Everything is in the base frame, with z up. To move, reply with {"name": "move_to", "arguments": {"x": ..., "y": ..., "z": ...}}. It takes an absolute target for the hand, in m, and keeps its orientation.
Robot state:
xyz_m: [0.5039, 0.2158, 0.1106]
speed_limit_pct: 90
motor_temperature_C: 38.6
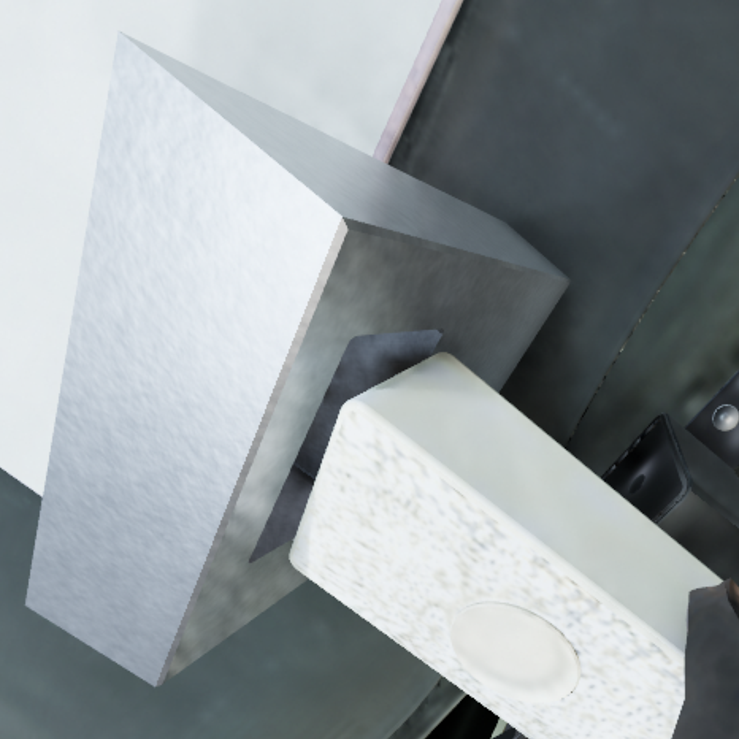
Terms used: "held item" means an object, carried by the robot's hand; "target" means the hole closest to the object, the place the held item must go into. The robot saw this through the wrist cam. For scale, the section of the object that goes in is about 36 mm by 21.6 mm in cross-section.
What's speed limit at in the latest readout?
90%
